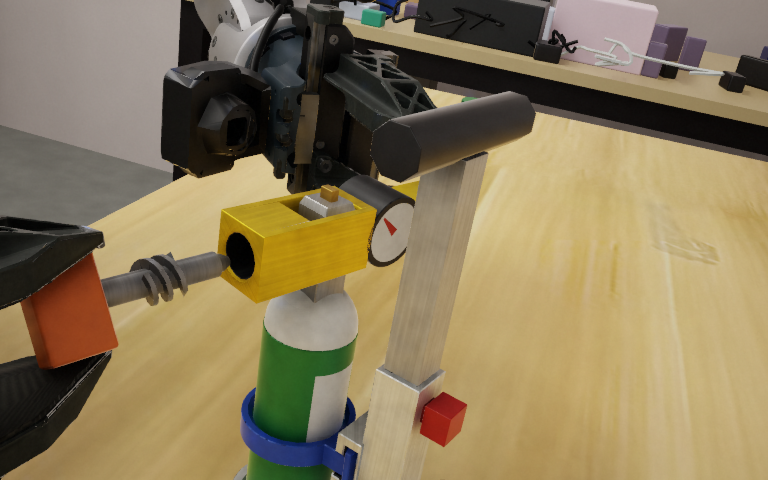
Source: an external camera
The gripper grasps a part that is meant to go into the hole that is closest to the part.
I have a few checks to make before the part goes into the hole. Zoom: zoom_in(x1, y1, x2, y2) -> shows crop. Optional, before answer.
zoom_in(100, 170, 290, 360)
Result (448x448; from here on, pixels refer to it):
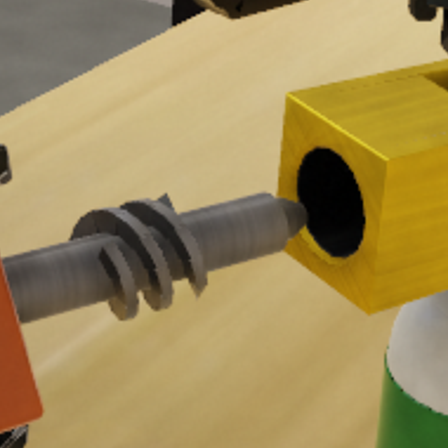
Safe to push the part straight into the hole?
Yes. It's lined up and straight, so guide it straight in.
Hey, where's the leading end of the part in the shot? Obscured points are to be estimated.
[303, 213]
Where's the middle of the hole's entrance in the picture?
[327, 203]
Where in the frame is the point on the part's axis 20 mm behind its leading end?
[143, 256]
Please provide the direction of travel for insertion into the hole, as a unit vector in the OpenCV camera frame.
[0.69, -0.21, 0.69]
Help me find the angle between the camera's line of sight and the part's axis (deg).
59 deg
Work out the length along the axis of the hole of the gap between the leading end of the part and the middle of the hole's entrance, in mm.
2 mm
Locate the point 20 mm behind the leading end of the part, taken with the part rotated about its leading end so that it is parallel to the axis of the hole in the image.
[145, 257]
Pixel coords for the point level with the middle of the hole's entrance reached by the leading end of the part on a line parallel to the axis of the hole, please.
[319, 209]
